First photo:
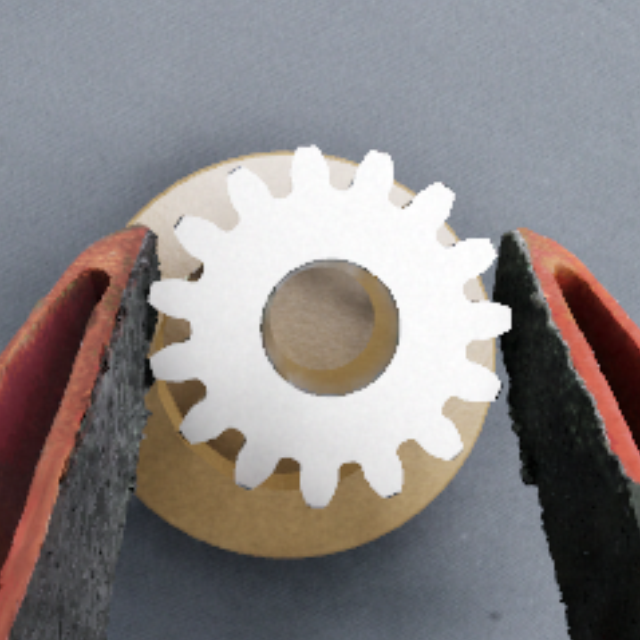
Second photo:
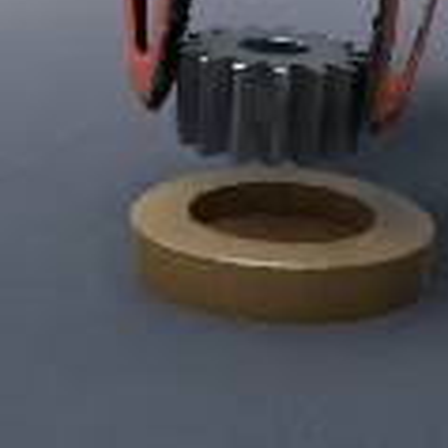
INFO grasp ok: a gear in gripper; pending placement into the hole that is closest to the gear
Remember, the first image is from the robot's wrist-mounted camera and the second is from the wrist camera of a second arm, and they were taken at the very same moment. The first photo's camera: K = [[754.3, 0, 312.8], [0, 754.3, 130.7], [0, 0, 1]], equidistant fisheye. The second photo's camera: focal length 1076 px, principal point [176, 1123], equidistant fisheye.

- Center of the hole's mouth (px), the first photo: [289, 364]

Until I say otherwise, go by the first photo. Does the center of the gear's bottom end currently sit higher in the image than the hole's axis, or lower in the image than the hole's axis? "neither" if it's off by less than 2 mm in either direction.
Higher

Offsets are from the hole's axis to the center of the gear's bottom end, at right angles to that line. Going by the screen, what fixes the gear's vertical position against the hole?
Bring it lower

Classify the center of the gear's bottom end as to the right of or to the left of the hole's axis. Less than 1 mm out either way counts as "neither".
Right
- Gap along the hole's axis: 24 mm
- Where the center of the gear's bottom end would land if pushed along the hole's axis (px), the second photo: [265, 223]
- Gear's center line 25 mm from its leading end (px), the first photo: [330, 327]
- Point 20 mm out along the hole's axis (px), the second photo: [285, 141]
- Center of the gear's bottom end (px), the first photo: [322, 318]

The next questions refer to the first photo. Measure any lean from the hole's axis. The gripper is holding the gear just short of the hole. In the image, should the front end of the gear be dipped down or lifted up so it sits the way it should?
up

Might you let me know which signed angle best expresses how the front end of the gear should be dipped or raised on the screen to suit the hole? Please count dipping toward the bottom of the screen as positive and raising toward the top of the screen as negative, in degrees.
-3°
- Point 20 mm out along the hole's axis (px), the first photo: [295, 384]
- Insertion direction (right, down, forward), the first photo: [-0.08, 0.15, 0.99]
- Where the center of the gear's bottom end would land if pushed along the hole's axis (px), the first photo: [310, 305]
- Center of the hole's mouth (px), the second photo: [282, 210]
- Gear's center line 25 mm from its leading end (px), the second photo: [274, 46]
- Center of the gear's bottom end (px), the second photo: [267, 138]
